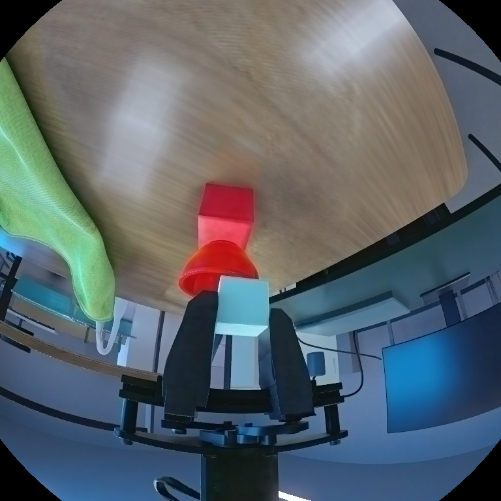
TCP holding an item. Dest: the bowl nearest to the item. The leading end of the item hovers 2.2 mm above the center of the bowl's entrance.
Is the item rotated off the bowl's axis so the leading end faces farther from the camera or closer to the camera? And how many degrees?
1 deg farther
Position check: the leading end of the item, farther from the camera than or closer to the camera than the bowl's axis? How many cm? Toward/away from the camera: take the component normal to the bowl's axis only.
1.1 cm closer
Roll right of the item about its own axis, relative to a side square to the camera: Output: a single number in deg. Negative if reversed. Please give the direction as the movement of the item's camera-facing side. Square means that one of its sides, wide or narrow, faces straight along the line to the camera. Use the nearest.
9
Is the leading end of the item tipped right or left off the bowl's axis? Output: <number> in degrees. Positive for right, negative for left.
0
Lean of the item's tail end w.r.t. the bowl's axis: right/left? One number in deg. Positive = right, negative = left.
0
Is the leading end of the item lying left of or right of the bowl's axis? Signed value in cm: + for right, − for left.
1.1
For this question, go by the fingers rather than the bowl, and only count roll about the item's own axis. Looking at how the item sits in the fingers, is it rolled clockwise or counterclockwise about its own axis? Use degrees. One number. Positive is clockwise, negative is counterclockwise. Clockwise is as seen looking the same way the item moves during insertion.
2
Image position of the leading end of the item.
(240, 287)
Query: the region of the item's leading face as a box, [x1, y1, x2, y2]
[217, 274, 268, 297]
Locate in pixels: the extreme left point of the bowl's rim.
(182, 286)
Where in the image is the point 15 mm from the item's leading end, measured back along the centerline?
(239, 314)
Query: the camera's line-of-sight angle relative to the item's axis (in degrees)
65
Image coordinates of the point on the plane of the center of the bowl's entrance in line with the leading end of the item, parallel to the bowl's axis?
(241, 283)
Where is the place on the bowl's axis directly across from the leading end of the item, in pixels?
(219, 293)
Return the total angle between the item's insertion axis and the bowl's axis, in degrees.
1
